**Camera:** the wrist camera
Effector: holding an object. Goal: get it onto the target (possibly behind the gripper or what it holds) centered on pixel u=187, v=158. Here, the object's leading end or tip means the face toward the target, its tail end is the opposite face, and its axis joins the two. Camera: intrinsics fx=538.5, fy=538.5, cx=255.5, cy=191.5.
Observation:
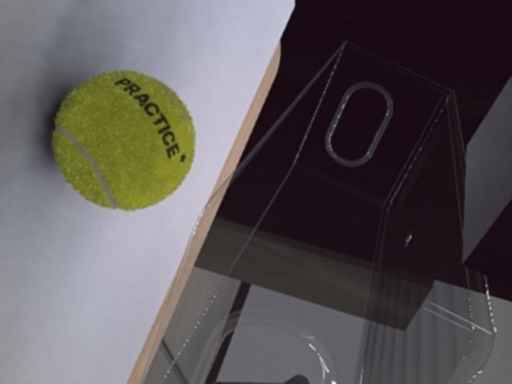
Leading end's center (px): [269, 176]
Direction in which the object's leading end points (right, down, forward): [-0.90, -0.42, 0.10]
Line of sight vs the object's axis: 85 degrees
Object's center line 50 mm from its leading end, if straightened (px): [374, 204]
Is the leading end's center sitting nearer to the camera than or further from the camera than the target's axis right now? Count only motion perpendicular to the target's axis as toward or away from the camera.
Further
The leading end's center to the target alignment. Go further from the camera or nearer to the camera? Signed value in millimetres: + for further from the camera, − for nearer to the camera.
-11.3
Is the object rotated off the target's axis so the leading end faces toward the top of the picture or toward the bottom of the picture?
Up
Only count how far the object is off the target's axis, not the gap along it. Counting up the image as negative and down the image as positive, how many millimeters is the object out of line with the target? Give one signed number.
-1.5 mm
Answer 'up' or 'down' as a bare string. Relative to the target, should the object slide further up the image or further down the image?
down
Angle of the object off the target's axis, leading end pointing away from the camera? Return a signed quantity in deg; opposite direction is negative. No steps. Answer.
-6
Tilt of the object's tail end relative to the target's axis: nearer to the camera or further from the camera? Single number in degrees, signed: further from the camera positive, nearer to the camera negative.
6
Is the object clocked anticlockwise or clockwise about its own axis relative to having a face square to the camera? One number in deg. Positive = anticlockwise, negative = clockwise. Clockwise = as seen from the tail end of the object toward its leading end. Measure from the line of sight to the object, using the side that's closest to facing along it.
27
